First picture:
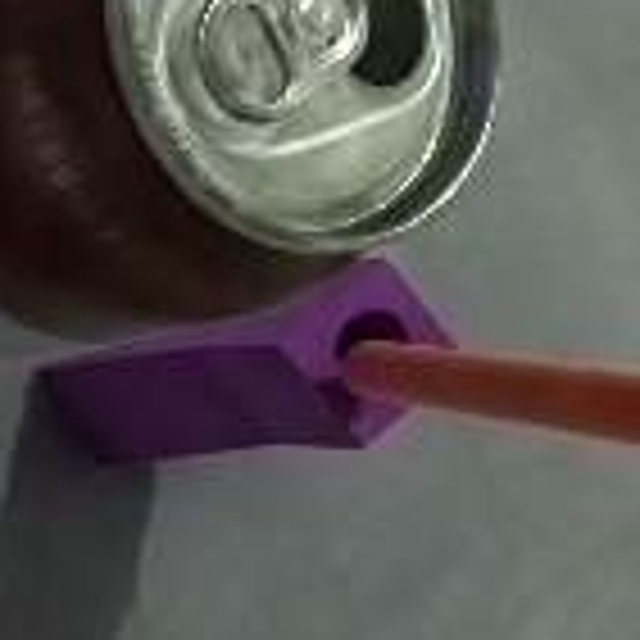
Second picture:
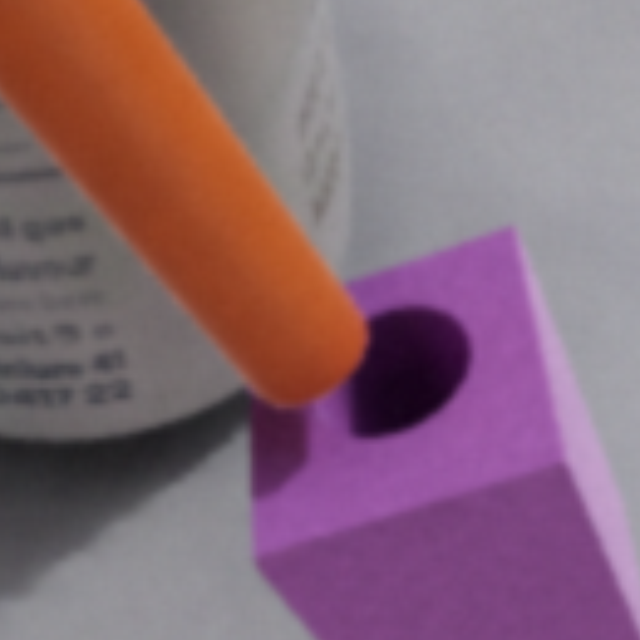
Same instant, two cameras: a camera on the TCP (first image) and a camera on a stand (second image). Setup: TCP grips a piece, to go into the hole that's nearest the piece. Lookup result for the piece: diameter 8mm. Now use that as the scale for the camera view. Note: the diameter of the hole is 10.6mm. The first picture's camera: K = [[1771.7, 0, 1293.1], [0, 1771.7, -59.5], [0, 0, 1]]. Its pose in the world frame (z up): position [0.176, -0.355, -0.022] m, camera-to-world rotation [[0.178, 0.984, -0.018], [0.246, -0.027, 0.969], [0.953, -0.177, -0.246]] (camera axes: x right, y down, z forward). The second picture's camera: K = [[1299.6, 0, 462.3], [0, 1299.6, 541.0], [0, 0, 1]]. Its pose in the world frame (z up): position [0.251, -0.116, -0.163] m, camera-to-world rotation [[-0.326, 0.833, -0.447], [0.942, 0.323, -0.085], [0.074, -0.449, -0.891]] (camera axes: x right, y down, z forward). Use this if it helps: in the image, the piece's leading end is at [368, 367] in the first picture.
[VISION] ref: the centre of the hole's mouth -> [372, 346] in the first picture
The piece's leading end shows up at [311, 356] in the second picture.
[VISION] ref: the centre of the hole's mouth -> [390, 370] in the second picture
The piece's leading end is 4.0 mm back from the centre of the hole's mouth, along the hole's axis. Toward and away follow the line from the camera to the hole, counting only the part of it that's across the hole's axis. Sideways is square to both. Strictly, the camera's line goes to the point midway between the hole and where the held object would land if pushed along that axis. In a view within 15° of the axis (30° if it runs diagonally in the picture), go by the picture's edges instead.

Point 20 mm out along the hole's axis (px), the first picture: [435, 344]
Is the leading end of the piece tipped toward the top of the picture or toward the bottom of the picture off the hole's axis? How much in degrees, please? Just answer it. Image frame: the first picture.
3 deg up
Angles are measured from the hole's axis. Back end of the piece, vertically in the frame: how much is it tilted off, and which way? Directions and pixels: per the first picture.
3°, down
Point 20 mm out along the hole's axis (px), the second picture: [248, 115]
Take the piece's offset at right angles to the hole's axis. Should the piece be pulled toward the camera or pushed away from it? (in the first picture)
pushed
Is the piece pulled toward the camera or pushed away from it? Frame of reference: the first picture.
pulled
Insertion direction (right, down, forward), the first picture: [-0.77, 0.15, 0.62]
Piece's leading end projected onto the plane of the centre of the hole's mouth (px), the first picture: [356, 367]
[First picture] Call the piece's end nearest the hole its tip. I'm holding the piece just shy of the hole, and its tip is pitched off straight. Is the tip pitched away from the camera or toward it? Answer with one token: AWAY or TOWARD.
AWAY
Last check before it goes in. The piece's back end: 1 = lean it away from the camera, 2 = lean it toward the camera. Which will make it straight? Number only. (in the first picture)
1
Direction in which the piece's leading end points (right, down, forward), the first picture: [-0.71, 0.11, 0.69]
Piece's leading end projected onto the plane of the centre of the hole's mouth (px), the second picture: [337, 398]
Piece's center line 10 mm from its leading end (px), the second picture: [220, 240]
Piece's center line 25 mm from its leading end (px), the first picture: [431, 377]
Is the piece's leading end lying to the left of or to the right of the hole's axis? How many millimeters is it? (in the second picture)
3.8 mm left
